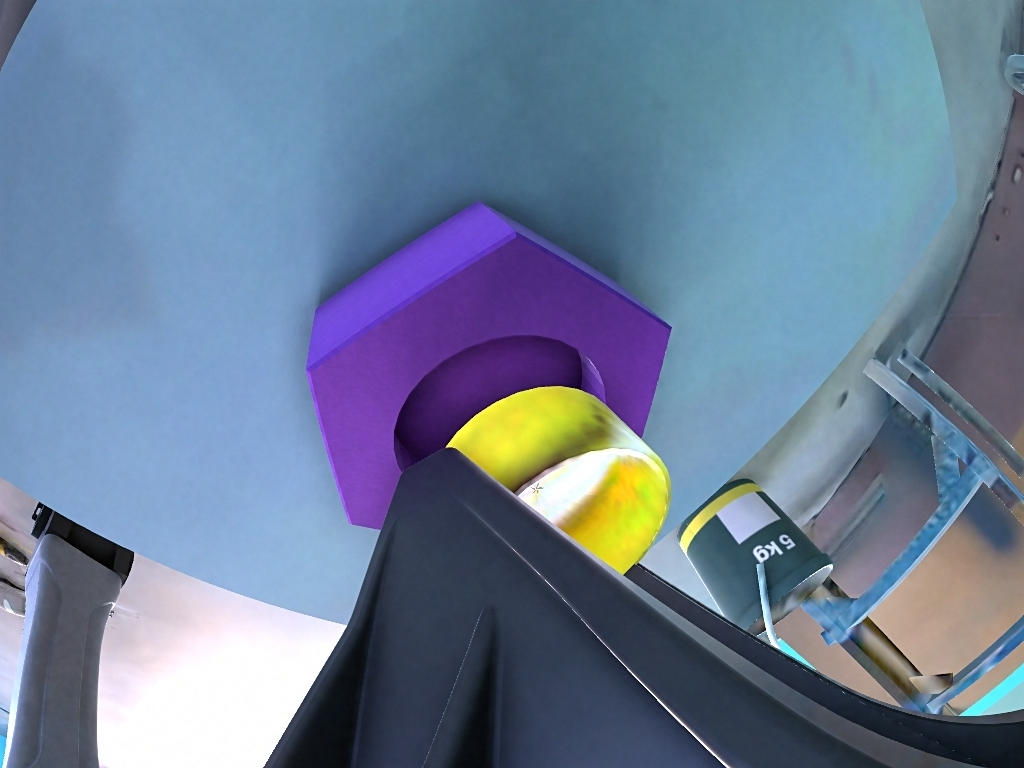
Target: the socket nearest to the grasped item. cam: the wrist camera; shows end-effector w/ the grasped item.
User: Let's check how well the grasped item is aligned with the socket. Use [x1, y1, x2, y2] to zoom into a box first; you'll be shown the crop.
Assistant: [370, 190, 790, 610]
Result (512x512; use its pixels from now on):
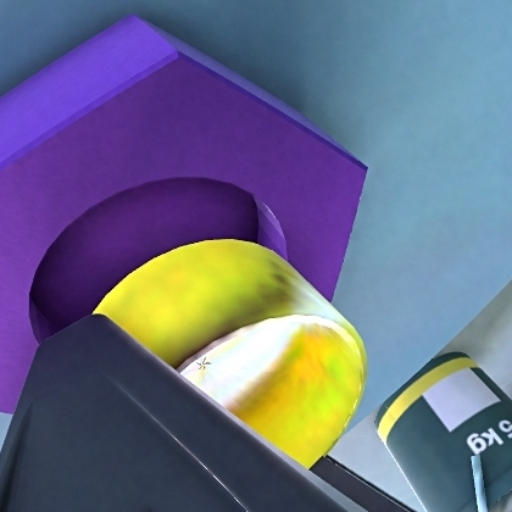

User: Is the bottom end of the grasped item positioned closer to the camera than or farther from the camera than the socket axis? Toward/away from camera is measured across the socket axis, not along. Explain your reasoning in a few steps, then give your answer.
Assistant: Leading end at (195, 353), socket at (164, 297)
Gap along the axis ≈ 5.8 mm
Pushed straight in, it lands at (183, 327)
Its miss has a component of 35.0 px farther from the camera
Scale that way ≈ 4.53 px/mm
Offset = 35.0 / 4.53 = 7.7 mm
So: Farther

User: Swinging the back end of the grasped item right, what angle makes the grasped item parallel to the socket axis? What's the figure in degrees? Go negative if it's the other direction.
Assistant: -7

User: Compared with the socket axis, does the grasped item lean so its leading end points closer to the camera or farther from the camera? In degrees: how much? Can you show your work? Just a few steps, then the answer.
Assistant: Leading end at (195, 353)
10 mm back along its center line: (225, 394)
If it were straight, that would be at (219, 404)
The difference has a component of 4.9 px closer to the camera
At about 3.95 px/mm, that's 4.9 / 3.95 = 1.2 mm
Its back end leans asin(1.2 / 10) = 7° that way, so its leading end points farther from the camera
So: 7° farther
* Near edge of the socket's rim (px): (116, 192)
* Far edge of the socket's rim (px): (199, 371)
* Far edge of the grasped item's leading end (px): (230, 424)
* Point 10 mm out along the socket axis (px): (186, 344)
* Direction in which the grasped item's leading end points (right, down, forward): [-0.38, -0.40, 0.83]
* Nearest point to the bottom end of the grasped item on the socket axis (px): (177, 324)
